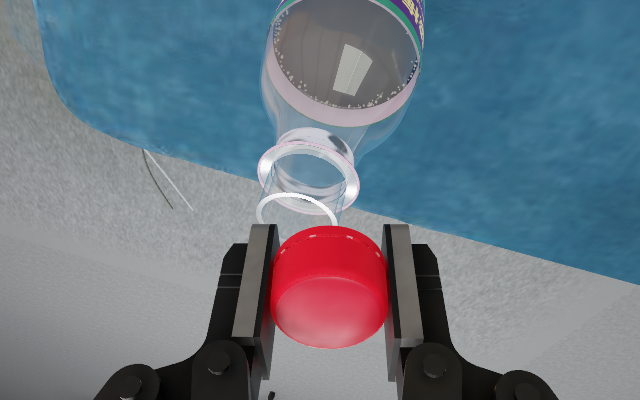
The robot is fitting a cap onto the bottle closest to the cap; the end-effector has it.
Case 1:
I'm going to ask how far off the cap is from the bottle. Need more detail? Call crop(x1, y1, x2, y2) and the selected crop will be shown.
crop(210, 80, 530, 400)
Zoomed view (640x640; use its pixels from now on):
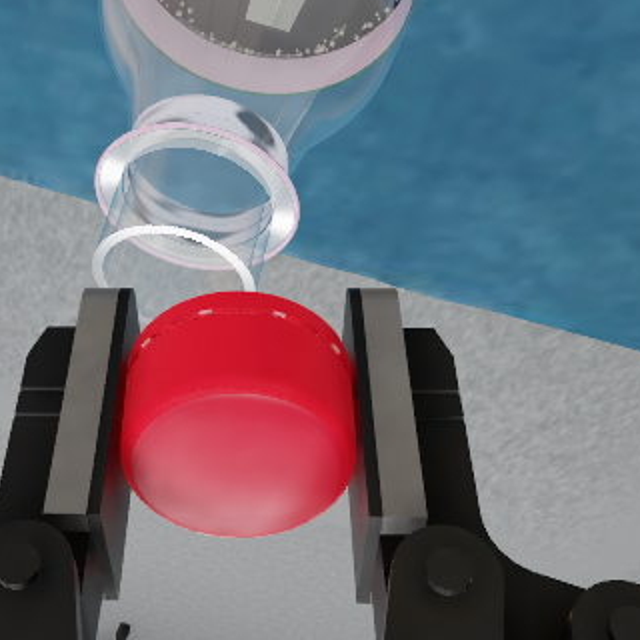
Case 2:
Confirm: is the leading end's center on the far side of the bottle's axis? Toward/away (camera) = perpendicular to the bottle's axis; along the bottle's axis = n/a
No
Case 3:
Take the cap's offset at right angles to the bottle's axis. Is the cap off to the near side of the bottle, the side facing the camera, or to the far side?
near
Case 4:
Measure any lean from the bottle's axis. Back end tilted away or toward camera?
toward
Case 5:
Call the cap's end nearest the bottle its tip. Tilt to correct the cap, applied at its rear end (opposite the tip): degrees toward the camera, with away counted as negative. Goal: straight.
-14°
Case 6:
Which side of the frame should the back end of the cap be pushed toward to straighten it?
Left
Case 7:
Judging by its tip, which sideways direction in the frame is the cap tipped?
Left
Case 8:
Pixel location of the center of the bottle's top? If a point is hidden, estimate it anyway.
(173, 282)
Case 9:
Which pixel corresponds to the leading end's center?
(238, 375)
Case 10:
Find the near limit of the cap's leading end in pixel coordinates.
(259, 291)
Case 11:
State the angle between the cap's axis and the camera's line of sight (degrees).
44°
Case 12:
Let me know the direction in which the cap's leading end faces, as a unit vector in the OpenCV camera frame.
[0.02, -0.60, 0.80]
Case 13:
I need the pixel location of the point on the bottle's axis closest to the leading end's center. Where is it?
(150, 361)
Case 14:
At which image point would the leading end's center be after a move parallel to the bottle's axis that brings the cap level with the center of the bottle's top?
(256, 294)
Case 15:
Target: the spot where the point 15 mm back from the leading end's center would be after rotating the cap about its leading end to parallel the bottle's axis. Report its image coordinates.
(218, 471)
